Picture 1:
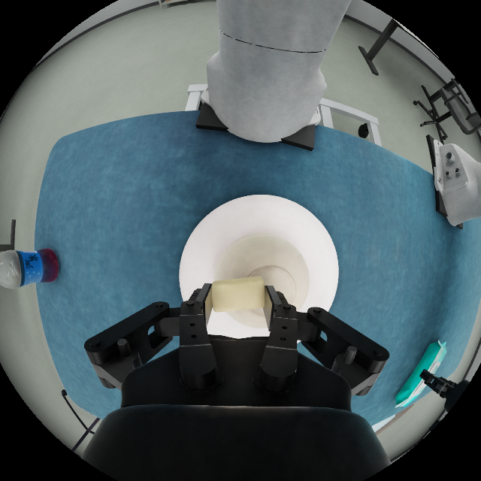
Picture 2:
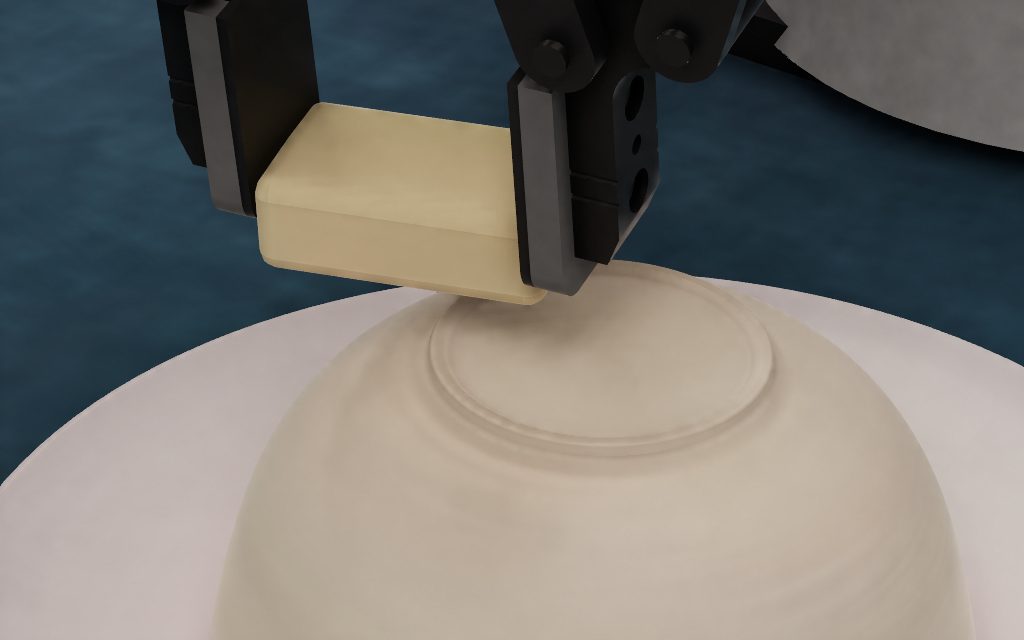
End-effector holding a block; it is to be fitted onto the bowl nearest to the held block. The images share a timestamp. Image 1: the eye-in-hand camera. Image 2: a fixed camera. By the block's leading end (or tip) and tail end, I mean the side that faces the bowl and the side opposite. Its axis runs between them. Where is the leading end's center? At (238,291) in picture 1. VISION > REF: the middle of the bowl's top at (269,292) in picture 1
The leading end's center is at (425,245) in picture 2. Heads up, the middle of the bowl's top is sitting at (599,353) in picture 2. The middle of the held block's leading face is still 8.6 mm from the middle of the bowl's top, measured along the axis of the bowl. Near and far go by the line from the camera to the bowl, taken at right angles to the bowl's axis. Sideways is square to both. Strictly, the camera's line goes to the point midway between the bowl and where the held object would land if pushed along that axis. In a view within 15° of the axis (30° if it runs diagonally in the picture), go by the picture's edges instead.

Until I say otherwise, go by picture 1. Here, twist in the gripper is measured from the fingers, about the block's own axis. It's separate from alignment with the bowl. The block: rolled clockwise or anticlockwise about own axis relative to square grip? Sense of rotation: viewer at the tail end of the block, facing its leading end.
Anticlockwise

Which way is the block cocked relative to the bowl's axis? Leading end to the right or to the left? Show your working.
Leading end at (238,291)
10 mm back along its center line: (238,295)
If it were straight, that would be at (238,294)
The difference has a component of 0.5 px to the left
At about 1.22 px/mm, that's 0.5 / 1.22 = 0.4 mm
Its tail end leans asin(0.4 / 10) = 2° that way, so its leading end points to the right
Answer: Right

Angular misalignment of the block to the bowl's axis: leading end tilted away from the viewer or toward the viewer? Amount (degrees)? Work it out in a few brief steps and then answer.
Leading end at (238,291)
10 mm back along its center line: (238,295)
If it were straight, that would be at (238,294)
The difference has a component of 0.8 px away from the viewer
At about 1.17 px/mm, that's 0.8 / 1.17 = 0.7 mm
Its tail end leans asin(0.7 / 10) = 4° that way, so its leading end points toward the viewer
Answer: 4° toward

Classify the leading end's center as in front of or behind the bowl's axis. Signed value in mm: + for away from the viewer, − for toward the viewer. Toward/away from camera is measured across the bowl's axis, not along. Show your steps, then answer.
Picture 1: leading end at (238,291), bowl at (269,292)
Picture 2: leading end at (425,245), bowl at (599,353)
Let g be the gap along the axis, d the offset away from picture 1's camera, and s the offset to the right in picture 1
s ≈ -25.9 mm
In picture 1 it looks -15.5 mm out along the axis: 0.32 g + 0.92 d + 0.22 s = -15.5
In picture 2 it looks 14.8 mm out along the axis: 0.84 g - 0.54 d - 0.01 s = 14.8
Solving: g = 8.5 mm, d = -13.6 mm
Answer: -13.6
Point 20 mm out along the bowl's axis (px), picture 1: (273,298)
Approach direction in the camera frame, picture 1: [-0.02, 0.01, 1.00]
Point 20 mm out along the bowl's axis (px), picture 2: (603,233)
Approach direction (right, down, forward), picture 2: [-0.01, 0.84, 0.54]
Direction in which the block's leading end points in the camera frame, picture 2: [0.03, 0.81, 0.59]
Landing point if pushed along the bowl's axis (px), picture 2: (425,296)
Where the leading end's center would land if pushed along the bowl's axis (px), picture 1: (238,288)
